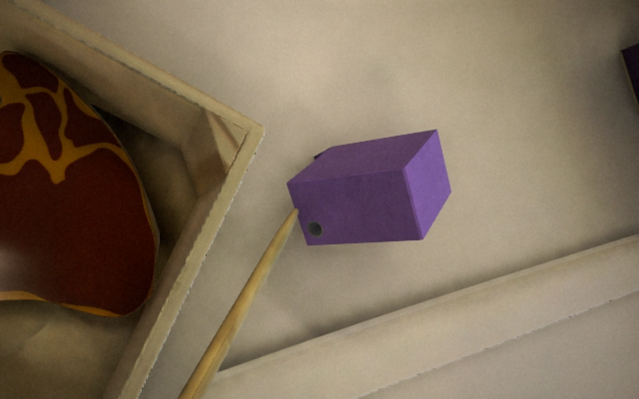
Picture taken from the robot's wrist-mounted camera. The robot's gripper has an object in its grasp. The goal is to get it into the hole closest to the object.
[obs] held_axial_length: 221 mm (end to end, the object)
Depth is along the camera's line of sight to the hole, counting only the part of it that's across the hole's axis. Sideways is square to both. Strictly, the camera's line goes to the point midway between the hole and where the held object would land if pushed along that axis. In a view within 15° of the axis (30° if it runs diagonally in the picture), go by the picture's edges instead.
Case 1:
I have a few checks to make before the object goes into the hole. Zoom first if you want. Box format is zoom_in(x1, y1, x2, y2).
zoom_in(240, 170, 340, 270)
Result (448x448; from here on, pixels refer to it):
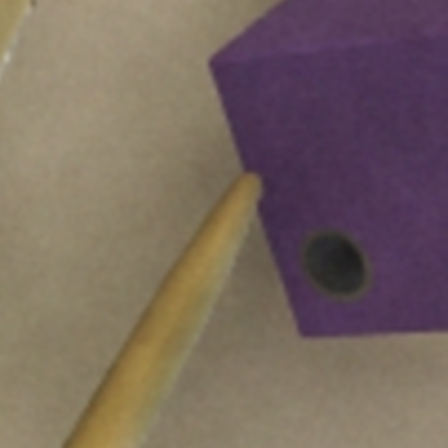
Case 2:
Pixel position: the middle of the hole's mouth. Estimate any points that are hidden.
(335, 265)
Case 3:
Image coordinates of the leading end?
(251, 181)
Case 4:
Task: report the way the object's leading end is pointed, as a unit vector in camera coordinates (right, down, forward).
[0.27, -0.53, 0.80]
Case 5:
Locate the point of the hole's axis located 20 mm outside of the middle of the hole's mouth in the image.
(211, 393)
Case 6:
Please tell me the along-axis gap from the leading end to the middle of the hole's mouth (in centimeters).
0.2
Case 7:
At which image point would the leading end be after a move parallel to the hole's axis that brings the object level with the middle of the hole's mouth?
(263, 171)
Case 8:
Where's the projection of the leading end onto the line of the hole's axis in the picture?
(324, 276)
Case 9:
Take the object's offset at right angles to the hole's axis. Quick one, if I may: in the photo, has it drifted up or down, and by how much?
Up, 9 mm
